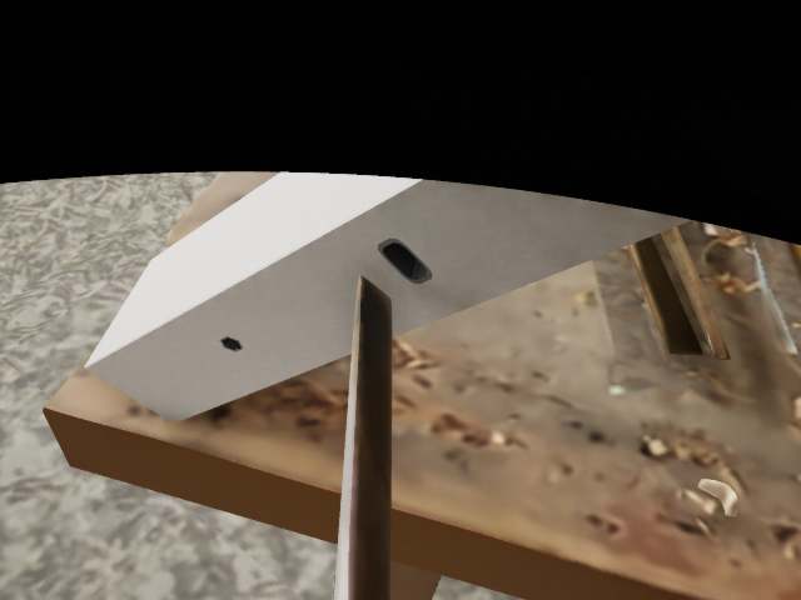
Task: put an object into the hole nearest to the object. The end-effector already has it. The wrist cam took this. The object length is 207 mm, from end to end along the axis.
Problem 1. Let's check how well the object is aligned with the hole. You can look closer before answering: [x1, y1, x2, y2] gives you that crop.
[230, 140, 530, 440]
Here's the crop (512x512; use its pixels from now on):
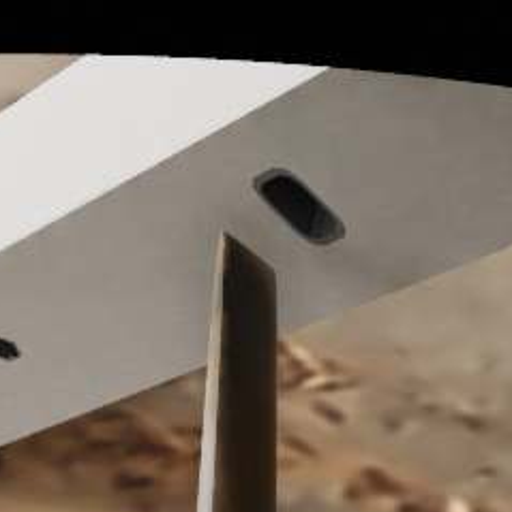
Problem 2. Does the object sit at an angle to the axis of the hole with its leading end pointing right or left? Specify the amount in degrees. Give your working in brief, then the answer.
Leading end at (248, 251)
20 mm back along its center line: (242, 397)
If it were straight, that would be at (205, 393)
The difference has a component of 36.4 px right
At about 9.92 px/mm, that's 36.4 / 9.92 = 3.7 mm
Its back end leans asin(3.7 / 20) = 11° that way, so its leading end points left
So: Left, 11°
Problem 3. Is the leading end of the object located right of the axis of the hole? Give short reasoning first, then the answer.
Leading end at (248, 251), hole at (299, 207)
Gap along the axis ≈ 8.0 mm
Pushed straight in, it lands at (263, 202)
Its miss has a component of 36.3 px left
Scale that way ≈ 8.58 px/mm
Offset = 36.3 / 8.58 = 4.2 mm
So: No
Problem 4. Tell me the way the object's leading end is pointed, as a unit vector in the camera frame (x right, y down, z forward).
[0.01, -0.75, 0.66]
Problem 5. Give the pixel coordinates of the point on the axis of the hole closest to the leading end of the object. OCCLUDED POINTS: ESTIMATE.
(286, 257)
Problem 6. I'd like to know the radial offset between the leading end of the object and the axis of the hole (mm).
4.3 mm
